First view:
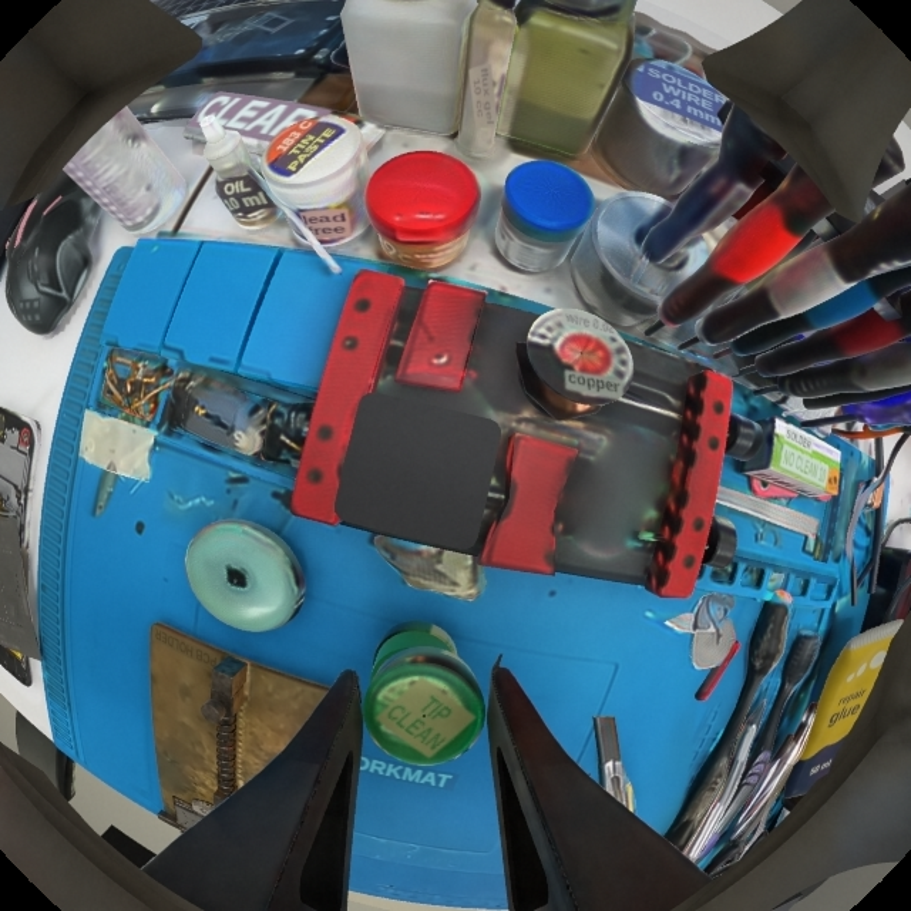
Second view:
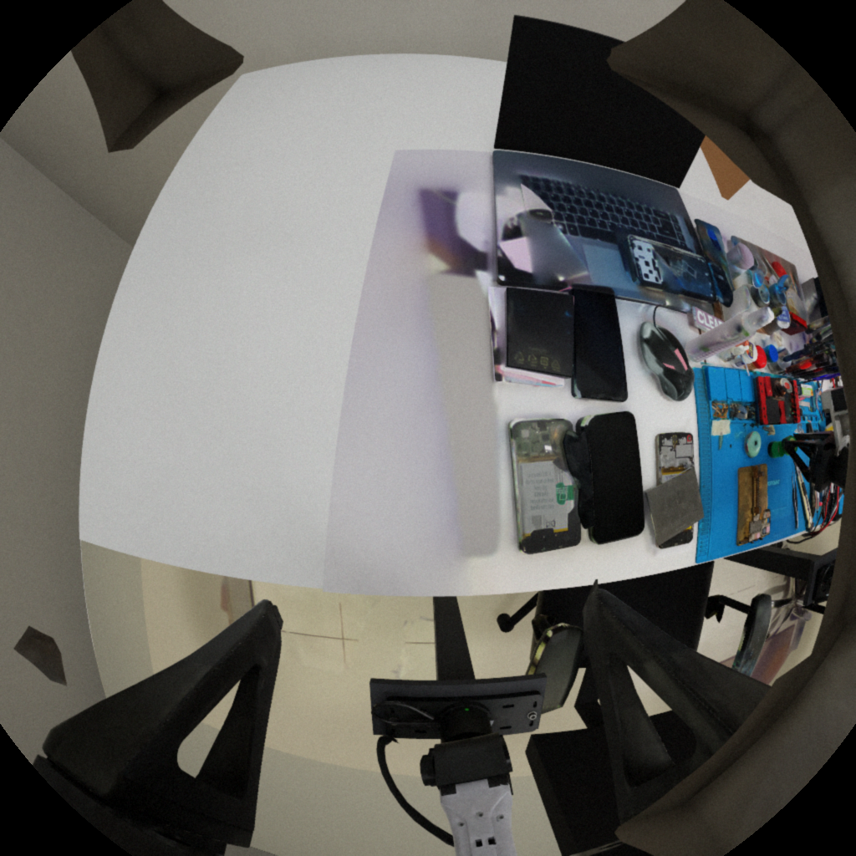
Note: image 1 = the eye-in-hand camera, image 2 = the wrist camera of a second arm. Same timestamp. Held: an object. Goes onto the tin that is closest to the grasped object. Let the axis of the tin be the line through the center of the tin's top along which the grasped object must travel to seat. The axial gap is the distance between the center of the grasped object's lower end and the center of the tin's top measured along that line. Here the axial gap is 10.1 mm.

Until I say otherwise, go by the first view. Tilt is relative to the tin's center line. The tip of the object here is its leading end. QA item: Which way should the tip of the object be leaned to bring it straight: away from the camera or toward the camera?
The tip should be leaned 14° toward the camera.

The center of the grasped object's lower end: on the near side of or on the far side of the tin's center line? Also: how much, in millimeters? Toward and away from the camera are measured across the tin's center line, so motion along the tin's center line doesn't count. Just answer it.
2.2 mm to the near side

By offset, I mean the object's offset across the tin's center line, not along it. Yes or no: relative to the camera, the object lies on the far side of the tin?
No
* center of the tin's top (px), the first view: [413, 686]
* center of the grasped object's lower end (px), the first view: [425, 696]
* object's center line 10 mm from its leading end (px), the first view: [424, 707]
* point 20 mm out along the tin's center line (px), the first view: [409, 721]
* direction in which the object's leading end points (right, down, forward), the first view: [-0.05, 0.30, 0.95]
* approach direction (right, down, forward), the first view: [-0.04, 0.06, 1.00]
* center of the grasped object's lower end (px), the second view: [786, 446]
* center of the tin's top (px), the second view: [781, 449]
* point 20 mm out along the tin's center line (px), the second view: [790, 448]
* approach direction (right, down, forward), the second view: [0.00, 0.10, 0.99]
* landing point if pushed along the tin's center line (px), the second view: [782, 447]
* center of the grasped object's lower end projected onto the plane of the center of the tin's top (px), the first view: [426, 680]

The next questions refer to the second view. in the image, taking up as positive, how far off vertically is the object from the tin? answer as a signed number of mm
+2.8 mm
